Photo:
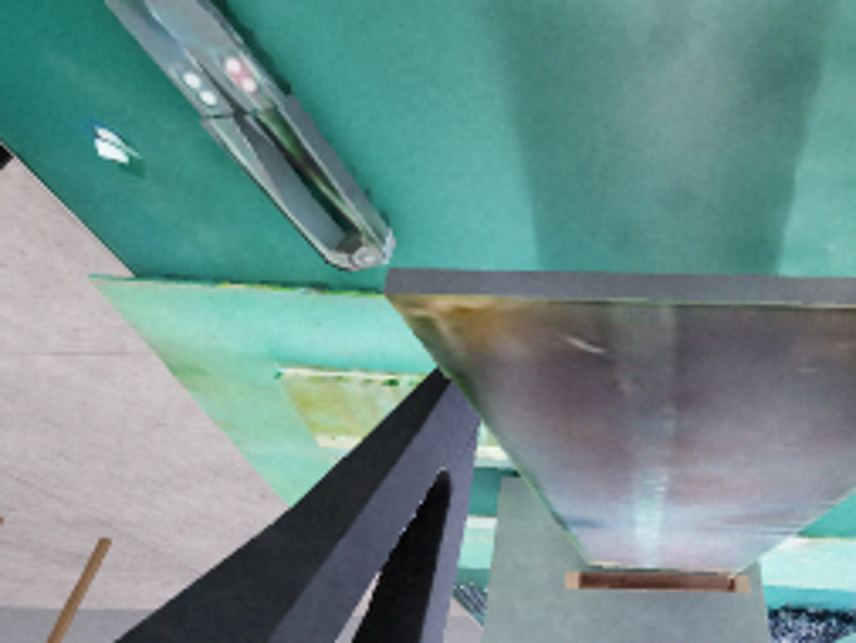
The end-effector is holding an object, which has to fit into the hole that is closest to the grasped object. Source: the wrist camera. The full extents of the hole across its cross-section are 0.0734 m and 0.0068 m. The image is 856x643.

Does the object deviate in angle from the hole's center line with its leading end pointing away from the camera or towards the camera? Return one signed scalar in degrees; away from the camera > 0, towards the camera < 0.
12

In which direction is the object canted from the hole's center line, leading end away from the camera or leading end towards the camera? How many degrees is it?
Away, 12°

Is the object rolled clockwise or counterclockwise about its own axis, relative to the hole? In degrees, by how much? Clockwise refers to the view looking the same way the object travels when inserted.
Clockwise, 3°

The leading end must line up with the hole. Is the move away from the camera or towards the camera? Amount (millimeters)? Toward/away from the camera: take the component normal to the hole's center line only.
Towards, 7 mm

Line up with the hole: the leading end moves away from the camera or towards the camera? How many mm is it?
Towards, 7 mm

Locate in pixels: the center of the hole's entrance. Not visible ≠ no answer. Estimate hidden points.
(657, 581)

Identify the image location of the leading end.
(661, 565)

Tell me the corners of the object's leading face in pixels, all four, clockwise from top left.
(588, 558), (736, 567), (736, 573), (588, 564)

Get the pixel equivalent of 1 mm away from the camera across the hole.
2.2

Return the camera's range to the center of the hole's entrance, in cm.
32.4 cm

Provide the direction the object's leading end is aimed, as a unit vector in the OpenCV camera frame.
[0.06, 0.44, 0.90]

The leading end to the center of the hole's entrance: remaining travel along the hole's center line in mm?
Unclear at this size: roughly 0 to 33 mm. A closer look would settle it.

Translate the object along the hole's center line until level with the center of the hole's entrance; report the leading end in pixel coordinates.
(661, 567)
